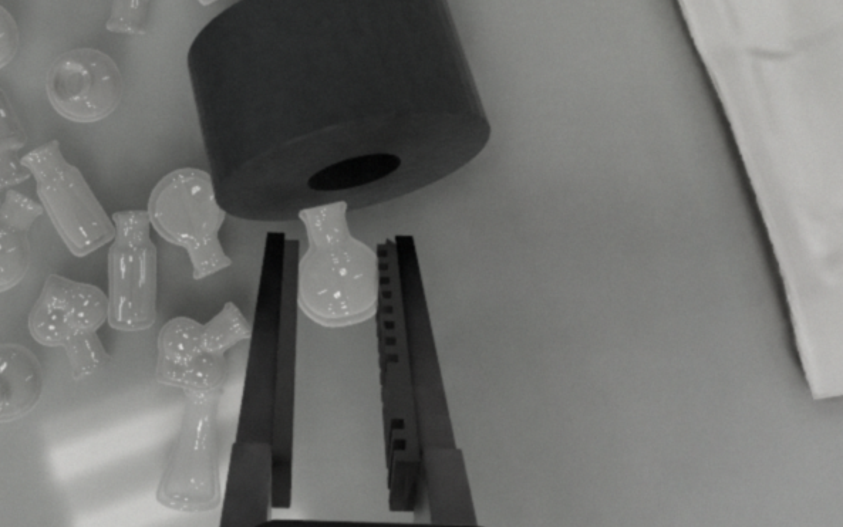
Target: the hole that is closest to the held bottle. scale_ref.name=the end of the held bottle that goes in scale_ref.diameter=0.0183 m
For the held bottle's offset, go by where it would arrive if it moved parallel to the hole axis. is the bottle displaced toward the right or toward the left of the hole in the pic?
toward the left
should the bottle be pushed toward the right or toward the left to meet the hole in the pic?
toward the right
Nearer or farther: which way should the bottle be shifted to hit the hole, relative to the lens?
Farther
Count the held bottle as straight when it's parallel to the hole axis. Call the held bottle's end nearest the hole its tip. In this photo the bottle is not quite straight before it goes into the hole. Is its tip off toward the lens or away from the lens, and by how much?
Toward the lens, 15°
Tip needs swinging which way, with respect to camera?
Away from the camera.
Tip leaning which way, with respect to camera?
Toward the camera.
